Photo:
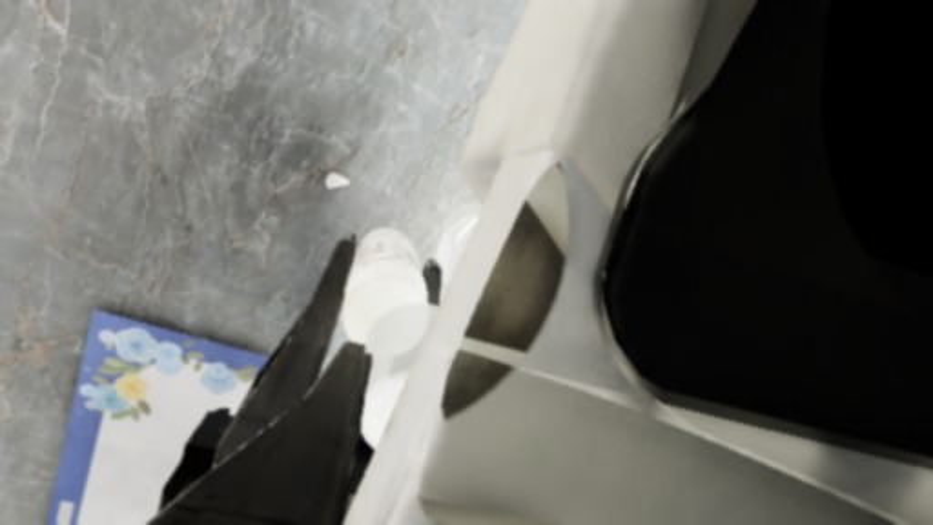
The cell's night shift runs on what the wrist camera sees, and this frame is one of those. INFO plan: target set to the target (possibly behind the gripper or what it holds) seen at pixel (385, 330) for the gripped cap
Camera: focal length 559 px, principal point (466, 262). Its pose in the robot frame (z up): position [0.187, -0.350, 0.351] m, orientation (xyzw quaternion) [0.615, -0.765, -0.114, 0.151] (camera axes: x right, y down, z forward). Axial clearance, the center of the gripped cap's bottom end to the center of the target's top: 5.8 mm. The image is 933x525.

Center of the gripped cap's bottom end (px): (415, 345)
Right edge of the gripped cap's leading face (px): (465, 346)
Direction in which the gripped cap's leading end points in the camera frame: [-0.09, -0.42, 0.90]
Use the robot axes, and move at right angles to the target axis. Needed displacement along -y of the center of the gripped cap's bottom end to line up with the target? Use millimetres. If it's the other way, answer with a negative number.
-7.3
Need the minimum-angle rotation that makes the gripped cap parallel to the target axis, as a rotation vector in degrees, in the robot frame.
[1, 4, 0]
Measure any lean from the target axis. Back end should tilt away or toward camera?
toward
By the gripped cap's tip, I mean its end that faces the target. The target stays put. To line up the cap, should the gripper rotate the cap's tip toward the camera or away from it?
Rotate the tip 3.6° away from the camera.
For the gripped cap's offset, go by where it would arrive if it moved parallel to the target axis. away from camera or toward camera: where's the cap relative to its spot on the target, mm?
away from camera, 1.1 mm
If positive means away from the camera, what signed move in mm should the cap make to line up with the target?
-1.1 mm
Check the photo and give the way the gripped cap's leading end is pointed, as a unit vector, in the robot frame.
[0.06, -0.01, -1.00]
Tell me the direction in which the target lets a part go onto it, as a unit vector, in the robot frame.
[0.00, 0.00, -1.00]
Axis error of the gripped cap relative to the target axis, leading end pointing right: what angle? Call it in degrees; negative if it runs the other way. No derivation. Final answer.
-0.4
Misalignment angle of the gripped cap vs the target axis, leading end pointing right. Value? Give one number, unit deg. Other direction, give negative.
-0.4
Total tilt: 3.6°
